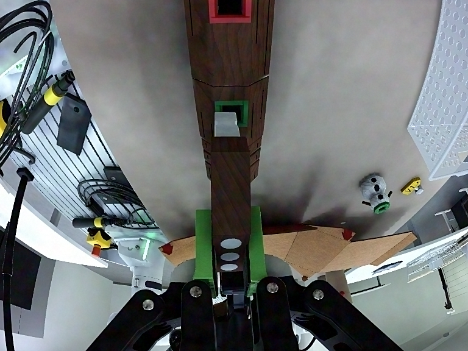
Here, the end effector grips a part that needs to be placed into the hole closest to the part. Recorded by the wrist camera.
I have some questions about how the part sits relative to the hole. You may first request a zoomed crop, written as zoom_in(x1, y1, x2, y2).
zoom_in(130, 60, 260, 190)
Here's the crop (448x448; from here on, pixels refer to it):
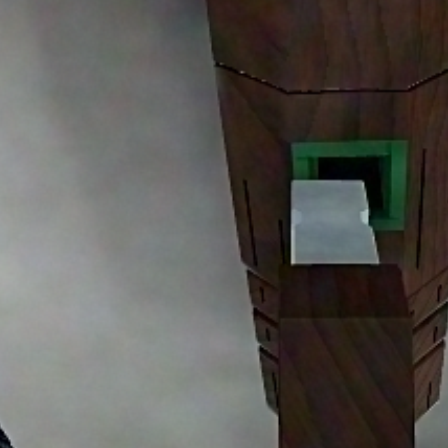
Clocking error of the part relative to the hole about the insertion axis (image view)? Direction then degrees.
CW 4 deg
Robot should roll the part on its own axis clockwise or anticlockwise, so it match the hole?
anticlockwise
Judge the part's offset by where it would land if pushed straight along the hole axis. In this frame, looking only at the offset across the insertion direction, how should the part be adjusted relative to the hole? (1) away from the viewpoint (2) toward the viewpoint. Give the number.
1
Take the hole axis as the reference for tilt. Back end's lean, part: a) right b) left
a
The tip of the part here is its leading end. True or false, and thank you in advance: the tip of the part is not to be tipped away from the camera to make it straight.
True
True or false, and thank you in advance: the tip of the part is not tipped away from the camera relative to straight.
False
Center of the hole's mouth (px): (350, 188)
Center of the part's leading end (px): (325, 202)
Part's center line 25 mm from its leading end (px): (333, 281)
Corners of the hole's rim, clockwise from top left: (310, 158), (388, 155), (386, 216), (314, 219)
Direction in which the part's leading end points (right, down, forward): [-0.08, -0.68, 0.73]
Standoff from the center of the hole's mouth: 10.4 mm
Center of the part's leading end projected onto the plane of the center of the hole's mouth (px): (325, 169)
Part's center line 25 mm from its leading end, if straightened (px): (327, 299)
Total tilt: 8°
